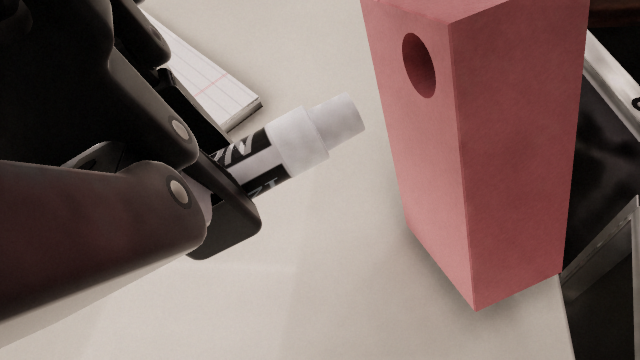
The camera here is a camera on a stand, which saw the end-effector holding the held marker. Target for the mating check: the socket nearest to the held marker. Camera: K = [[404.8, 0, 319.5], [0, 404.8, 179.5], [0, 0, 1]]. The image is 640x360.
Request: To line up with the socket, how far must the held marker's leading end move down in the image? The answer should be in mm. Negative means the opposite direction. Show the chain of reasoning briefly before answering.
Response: Leading end at (355, 111), socket at (418, 66)
Gap along the axis ≈ 19.0 mm
Pushed straight in, it lands at (416, 86)
Its miss has a component of 18.0 px down in the image
Scale that way ≈ 3.67 px/mm
Offset = 18.0 / 3.67 = 4.9 mm
Answer: -4.9

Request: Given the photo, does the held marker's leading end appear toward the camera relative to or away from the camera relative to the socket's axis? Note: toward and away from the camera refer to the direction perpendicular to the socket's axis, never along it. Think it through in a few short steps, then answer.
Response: Leading end at (355, 111), socket at (418, 66)
Gap along the axis ≈ 19.0 mm
Pushed straight in, it lands at (416, 86)
Its miss has a component of 8.3 px away from the camera
Scale that way ≈ 1.46 px/mm
Offset = 8.3 / 1.46 = 5.7 mm
Answer: away

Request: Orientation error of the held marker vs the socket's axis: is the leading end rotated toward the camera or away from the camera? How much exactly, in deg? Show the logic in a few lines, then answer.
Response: If it were straight, the held marker would be seen about 77° from end-on
It's seen about 83° from end-on
Its tail end leans 83 - 77 = 6° away from the camera, so its leading end points toward the camera
Answer: toward, 6°

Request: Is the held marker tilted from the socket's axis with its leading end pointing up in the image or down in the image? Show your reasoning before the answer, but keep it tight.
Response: Leading end at (355, 111)
30 mm back along its center line: (261, 161)
If it were straight, that would be at (255, 151)
The difference has a component of 11.8 px down in the image
At about 3.62 px/mm, that's 11.8 / 3.62 = 3.3 mm
Its tail end leans asin(3.3 / 30) = 6° that way, so its leading end points up in the image
Answer: up

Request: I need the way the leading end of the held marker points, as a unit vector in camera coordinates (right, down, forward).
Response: [0.88, -0.47, -0.04]

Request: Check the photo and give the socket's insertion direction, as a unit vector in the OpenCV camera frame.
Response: [0.92, -0.38, 0.09]
